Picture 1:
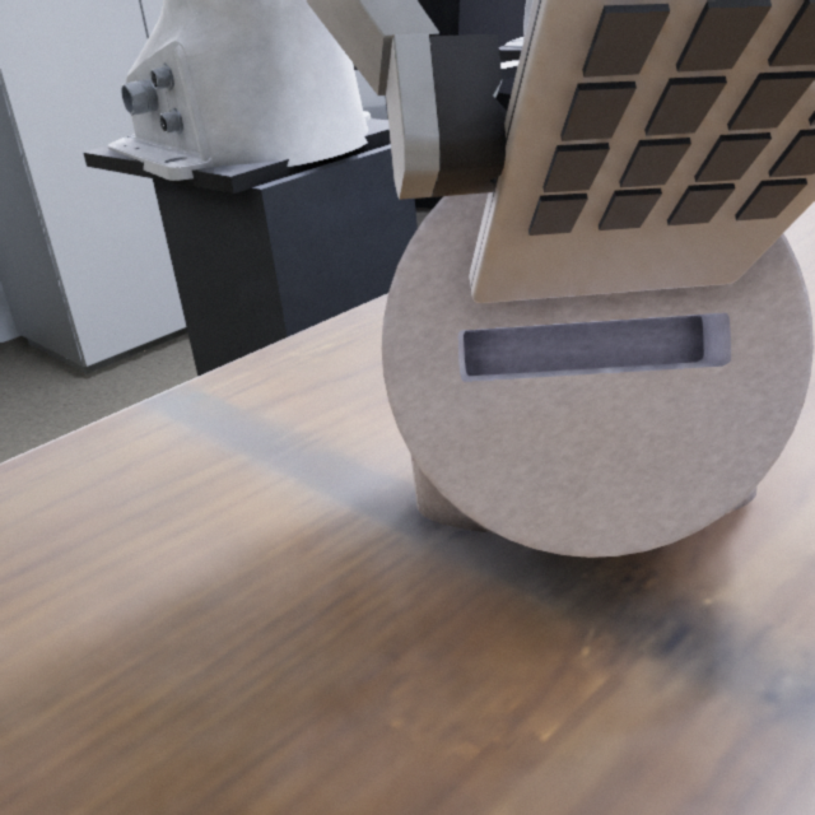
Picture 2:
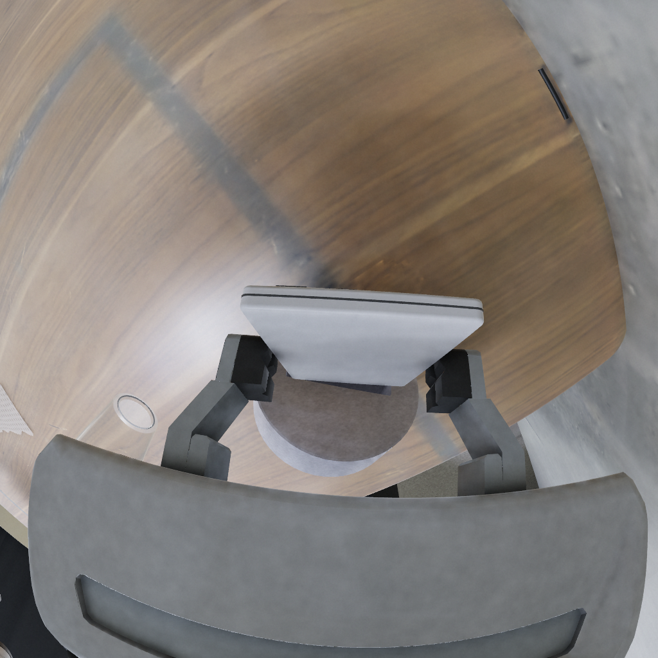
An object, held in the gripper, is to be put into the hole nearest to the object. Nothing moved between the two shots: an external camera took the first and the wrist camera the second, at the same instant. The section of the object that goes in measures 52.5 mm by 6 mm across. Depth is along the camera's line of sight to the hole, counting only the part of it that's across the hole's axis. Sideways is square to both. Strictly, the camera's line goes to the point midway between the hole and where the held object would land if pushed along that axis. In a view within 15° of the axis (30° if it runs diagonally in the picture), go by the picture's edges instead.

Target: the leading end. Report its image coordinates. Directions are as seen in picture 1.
(603, 282)
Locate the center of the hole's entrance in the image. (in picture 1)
(592, 347)
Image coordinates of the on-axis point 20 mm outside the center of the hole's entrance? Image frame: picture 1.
(602, 349)
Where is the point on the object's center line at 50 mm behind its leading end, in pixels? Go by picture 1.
(690, 135)
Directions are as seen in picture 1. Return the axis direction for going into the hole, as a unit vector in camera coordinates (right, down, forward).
[0.10, -0.08, 0.99]
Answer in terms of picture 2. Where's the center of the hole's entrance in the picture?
(340, 377)
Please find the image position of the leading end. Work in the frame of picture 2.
(347, 377)
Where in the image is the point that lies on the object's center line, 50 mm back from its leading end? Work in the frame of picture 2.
(356, 345)
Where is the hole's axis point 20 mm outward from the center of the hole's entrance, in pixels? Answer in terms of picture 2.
(350, 357)
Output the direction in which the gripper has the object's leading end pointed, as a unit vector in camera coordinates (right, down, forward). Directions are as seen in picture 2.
[0.00, 0.34, 0.94]
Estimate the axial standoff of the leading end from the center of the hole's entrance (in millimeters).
22.0 mm
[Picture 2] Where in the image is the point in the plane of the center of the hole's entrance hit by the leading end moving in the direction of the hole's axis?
(337, 398)
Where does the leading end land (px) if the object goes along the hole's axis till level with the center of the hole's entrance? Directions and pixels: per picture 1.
(593, 287)
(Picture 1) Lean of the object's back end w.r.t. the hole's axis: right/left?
right
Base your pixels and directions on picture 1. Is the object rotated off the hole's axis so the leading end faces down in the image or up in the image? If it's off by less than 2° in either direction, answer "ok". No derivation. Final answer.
down
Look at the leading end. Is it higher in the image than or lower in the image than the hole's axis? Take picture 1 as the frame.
higher
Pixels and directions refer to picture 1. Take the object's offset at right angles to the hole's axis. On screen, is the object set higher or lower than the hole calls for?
higher
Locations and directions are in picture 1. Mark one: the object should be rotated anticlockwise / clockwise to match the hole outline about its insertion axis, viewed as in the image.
clockwise
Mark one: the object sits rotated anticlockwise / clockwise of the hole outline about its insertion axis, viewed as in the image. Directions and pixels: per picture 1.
anticlockwise
